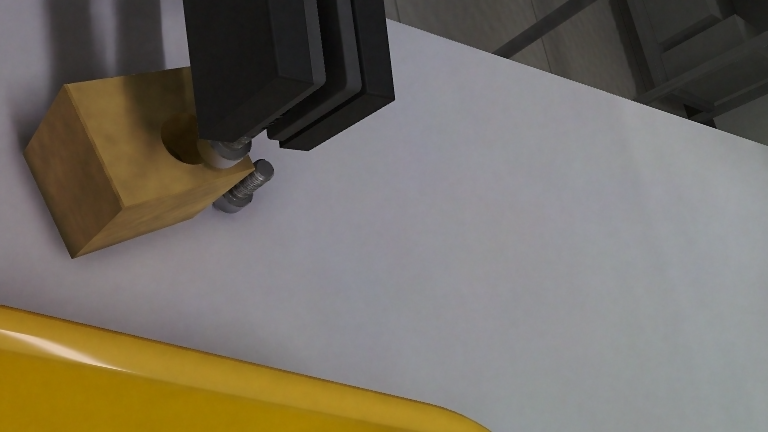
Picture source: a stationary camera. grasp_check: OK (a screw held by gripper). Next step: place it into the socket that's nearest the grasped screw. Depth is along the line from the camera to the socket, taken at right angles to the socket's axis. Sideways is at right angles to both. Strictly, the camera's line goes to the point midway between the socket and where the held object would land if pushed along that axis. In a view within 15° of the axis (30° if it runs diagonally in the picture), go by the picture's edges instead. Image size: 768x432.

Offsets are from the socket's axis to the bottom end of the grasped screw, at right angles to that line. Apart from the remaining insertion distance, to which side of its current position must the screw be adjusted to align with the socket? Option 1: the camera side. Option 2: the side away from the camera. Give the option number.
1

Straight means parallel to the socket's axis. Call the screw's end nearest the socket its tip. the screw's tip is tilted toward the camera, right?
no

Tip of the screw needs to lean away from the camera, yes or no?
No

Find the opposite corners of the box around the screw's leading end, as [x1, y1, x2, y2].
[195, 124, 239, 169]

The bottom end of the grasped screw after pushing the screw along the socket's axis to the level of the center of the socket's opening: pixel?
(212,151)

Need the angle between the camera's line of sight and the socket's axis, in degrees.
35.8°

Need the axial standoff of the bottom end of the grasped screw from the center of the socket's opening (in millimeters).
2.4 mm

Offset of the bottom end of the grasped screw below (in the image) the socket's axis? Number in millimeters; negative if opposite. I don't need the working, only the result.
5.4

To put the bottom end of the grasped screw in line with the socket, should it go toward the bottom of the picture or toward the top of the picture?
up

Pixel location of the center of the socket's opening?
(188,138)

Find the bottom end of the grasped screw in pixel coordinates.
(217,146)
